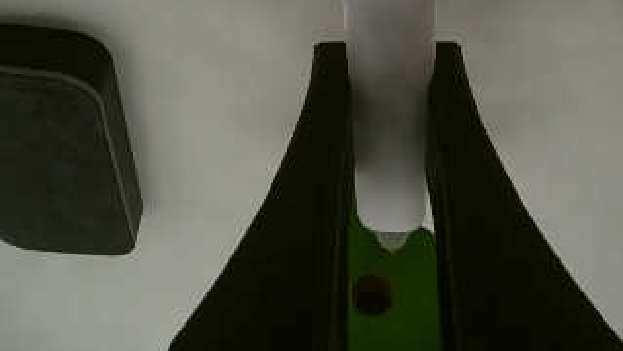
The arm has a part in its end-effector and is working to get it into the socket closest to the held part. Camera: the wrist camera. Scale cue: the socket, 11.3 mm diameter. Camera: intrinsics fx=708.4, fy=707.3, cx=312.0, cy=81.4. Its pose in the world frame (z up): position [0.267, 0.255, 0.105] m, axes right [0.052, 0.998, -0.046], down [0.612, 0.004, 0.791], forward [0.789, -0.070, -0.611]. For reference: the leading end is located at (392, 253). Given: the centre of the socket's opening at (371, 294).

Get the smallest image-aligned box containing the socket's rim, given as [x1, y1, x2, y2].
[350, 274, 392, 314]

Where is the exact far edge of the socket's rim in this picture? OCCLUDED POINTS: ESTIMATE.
(371, 274)

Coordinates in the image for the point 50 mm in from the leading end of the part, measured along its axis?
(391, 132)

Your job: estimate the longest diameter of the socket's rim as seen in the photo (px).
42 px

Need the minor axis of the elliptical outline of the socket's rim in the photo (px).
40 px

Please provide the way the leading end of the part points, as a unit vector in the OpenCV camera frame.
[0.08, 0.69, 0.72]

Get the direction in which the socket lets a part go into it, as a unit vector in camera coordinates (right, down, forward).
[0.09, 0.61, 0.79]

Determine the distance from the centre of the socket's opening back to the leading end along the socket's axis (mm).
12.6 mm

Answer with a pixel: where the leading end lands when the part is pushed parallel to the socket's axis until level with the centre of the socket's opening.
(392, 272)

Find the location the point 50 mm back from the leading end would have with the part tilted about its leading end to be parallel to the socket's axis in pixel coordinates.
(392, 152)

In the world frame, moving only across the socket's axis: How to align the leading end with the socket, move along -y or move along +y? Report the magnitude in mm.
-y, 5.7 mm

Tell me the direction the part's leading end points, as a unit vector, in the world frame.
[0.99, 0.04, 0.10]

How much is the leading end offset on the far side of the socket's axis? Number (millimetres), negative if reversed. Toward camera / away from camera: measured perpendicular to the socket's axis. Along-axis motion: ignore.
6.2

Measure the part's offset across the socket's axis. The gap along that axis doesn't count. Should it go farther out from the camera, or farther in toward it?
Farther in toward the camera, 6.2 mm.

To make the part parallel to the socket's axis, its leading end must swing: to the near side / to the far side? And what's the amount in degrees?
far side, 6°

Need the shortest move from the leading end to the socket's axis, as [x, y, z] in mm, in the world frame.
[0.2, -5.7, 6.3]

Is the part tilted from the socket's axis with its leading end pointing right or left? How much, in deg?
0°
